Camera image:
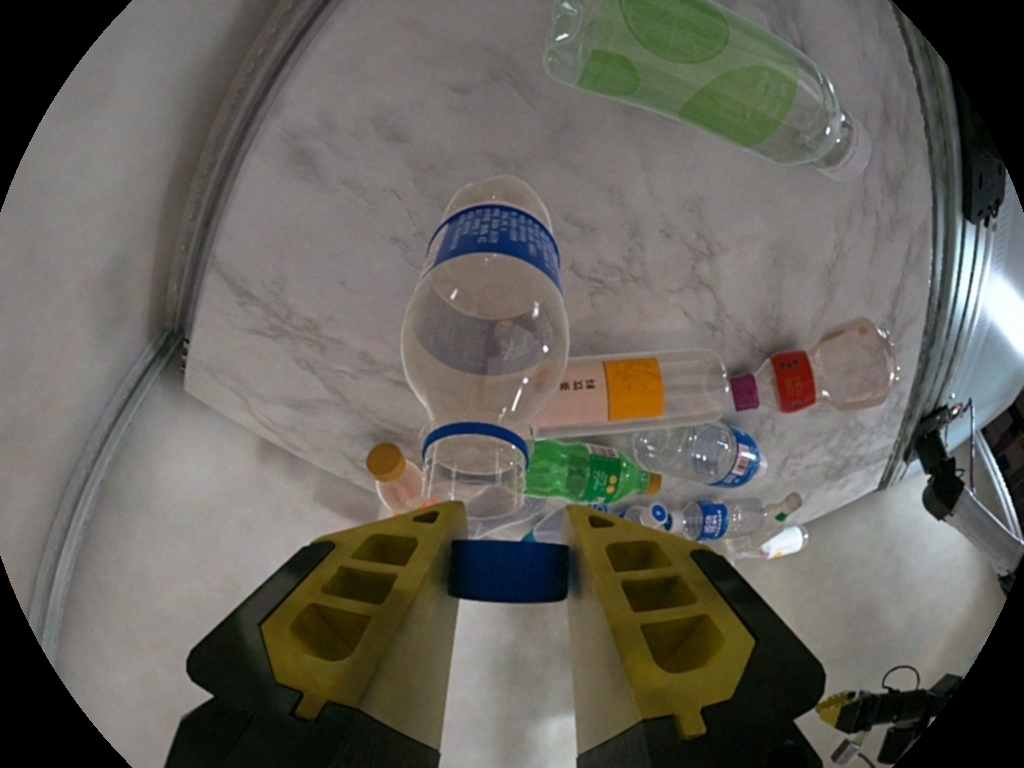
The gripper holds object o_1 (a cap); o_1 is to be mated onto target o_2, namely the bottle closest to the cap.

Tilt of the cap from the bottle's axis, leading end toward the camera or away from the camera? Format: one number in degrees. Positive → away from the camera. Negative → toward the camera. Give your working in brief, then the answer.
If it were straight, the cap would be seen about 74° from end-on
It's seen about 85° from end-on
Its rear end leans 85 - 74 = 11° away from the camera, so its leading end points toward the camera
=> -11
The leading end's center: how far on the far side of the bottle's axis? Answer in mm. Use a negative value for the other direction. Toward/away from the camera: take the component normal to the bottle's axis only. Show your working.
Leading end at [508, 546], bottle at [472, 502]
Gap along the axis ≈ 11.0 mm
Pushed straight on, it lands at [509, 503]
Its miss has a component of 1.8 px toward the camera
Scale that way ≈ 1.56 px/mm
Offset = 1.8 / 1.56 = 1.2 mm
=> -1.2
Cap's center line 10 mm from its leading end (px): [506, 588]
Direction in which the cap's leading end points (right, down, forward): [0.04, -0.87, 0.50]
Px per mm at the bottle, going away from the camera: 1.6
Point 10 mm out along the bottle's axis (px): [469, 541]
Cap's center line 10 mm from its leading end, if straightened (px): [506, 588]
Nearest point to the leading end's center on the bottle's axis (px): [469, 545]
